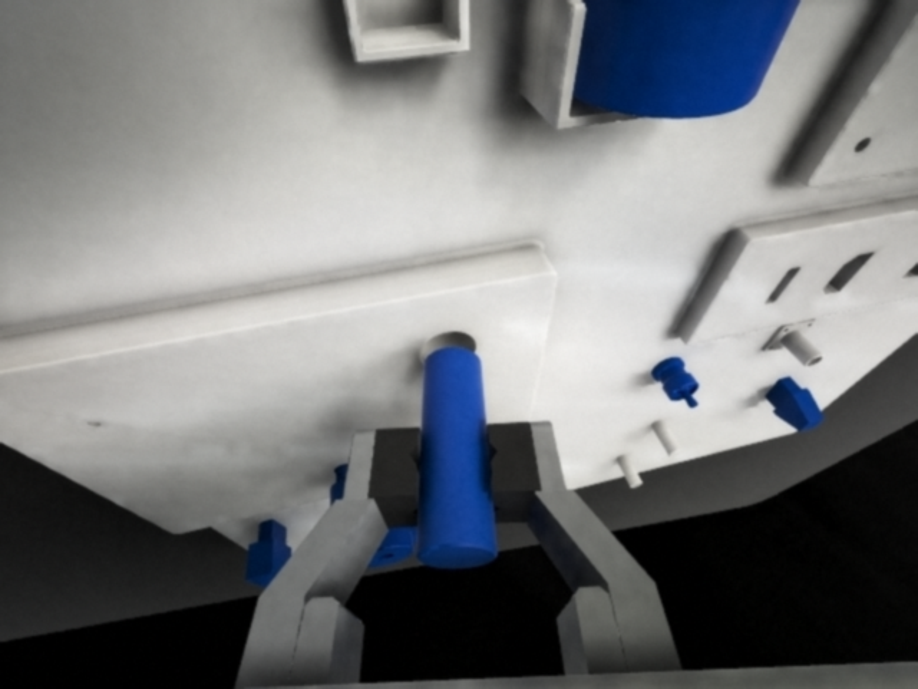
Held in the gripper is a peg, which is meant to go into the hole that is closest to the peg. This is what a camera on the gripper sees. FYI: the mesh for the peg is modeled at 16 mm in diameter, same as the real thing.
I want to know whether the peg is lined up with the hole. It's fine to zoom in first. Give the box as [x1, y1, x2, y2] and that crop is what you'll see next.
[300, 290, 680, 670]
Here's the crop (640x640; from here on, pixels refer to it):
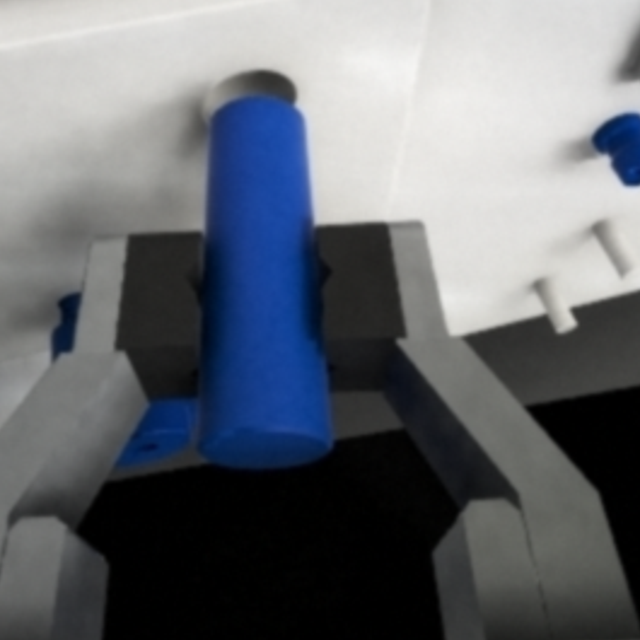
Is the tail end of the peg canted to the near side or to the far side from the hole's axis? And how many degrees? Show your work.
If it were straight, the peg would be seen about 53° from end-on
It's seen about 51° from end-on
Its tail end leans 53 - 51 = 2° to the near side, so its leading end points to the far side
Final answer: 2° to the near side
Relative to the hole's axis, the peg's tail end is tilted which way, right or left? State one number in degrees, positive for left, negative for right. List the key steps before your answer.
Leading end at (257, 126)
30 mm back along its center line: (261, 298)
If it were straight, that would be at (305, 294)
The difference has a component of 43.7 px left
At about 7.36 px/mm, that's 43.7 / 7.36 = 5.9 mm
Its tail end leans asin(5.9 / 30) = 11° that way, so its leading end points right
Final answer: +11
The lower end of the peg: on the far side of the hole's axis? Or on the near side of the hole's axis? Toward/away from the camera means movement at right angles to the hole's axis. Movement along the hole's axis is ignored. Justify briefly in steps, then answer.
Leading end at (257, 126), hole at (249, 104)
Gap along the axis ≈ 7.6 mm
Pushed straight in, it lands at (247, 92)
Its miss has a component of 12.2 px to the near side
Scale that way ≈ 3.67 px/mm
Offset = 12.2 / 3.67 = 3.3 mm
Final answer: near side
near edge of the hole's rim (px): (240, 73)
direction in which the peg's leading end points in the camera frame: [-0.03, -0.74, 0.67]
